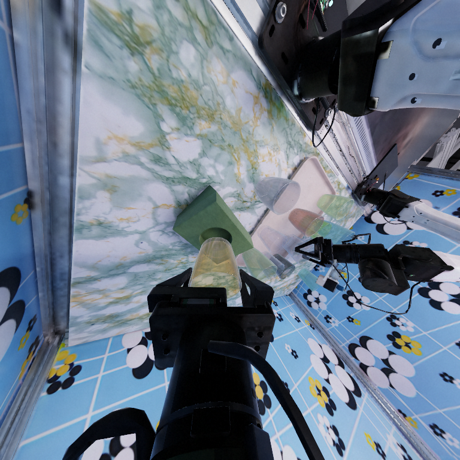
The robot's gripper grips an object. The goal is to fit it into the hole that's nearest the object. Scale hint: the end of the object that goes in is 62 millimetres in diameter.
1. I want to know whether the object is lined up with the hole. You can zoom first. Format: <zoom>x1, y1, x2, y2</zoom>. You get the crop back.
<zoom>160, 200, 260, 300</zoom>
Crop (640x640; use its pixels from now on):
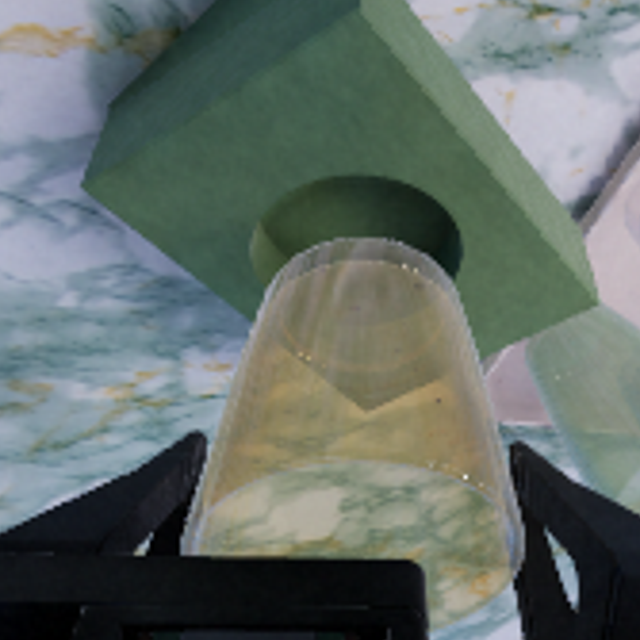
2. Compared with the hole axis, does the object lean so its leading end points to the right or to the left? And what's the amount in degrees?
right, 1°
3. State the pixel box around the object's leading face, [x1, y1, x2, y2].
[267, 234, 455, 369]
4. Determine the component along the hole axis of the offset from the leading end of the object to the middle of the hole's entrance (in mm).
24.2 mm
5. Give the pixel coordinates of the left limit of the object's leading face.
(267, 306)
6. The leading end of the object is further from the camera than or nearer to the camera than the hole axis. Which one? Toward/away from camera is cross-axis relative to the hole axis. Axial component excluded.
nearer
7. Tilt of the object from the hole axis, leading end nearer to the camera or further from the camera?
further
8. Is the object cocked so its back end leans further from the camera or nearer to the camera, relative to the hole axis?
nearer
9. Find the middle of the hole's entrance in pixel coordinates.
(357, 256)
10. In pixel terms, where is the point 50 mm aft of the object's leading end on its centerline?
(359, 451)
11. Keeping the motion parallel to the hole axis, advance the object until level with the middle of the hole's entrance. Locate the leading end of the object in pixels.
(362, 248)
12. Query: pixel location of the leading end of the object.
(362, 306)
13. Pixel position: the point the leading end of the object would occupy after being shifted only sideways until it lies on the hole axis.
(357, 314)
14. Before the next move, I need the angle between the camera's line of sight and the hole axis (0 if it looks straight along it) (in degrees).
44°
